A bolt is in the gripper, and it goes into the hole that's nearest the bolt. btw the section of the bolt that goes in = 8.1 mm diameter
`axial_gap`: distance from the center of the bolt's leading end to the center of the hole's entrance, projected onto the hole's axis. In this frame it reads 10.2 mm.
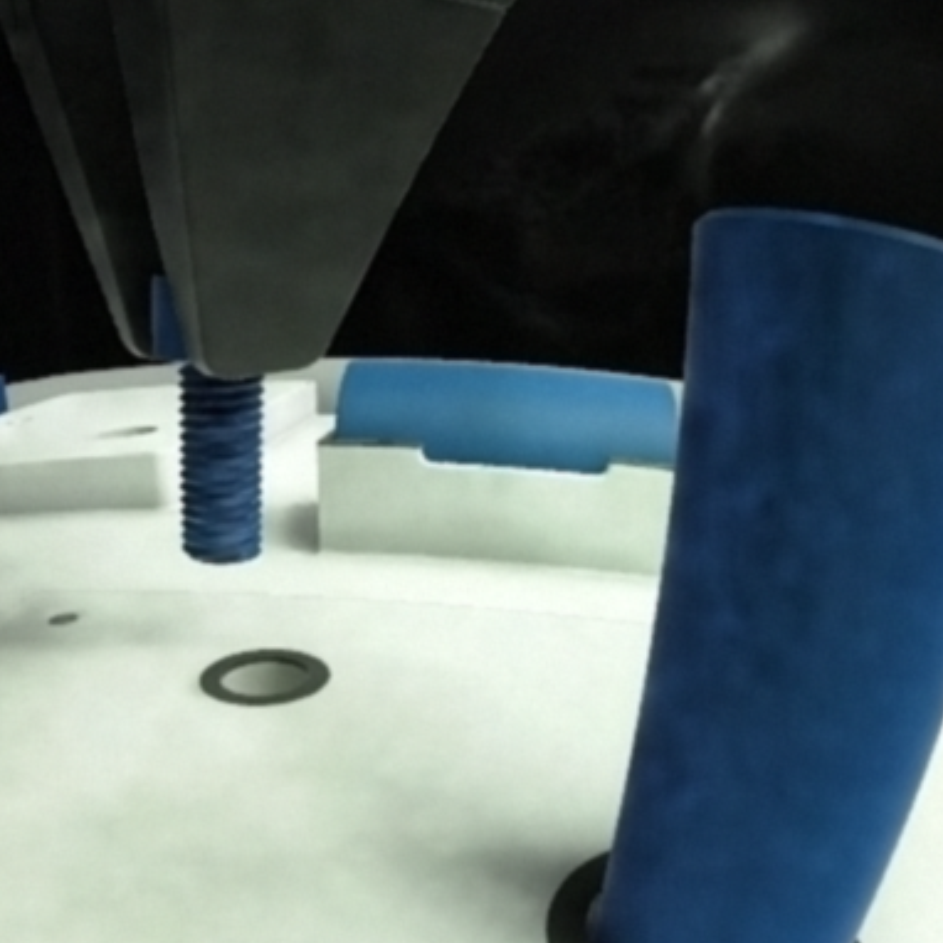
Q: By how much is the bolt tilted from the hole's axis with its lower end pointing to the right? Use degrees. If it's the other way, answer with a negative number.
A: -3

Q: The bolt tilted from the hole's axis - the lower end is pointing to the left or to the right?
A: Left

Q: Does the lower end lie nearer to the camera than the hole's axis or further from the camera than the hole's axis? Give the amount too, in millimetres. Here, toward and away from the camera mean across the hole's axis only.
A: Further, 9.3 mm

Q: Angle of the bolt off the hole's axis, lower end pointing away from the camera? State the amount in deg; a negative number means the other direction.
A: 5

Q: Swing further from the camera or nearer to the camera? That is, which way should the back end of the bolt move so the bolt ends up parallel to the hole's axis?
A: Further

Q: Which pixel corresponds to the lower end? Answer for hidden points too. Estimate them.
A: (221, 550)

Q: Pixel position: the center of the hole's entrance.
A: (264, 675)

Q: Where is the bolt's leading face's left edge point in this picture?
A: (181, 552)

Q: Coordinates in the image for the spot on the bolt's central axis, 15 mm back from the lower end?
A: (221, 407)

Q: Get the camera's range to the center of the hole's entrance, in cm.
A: 8.2 cm

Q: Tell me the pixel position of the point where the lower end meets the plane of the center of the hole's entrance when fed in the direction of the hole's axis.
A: (228, 641)

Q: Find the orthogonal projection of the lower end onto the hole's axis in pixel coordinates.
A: (258, 576)

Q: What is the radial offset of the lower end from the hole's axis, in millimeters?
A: 9.9 mm
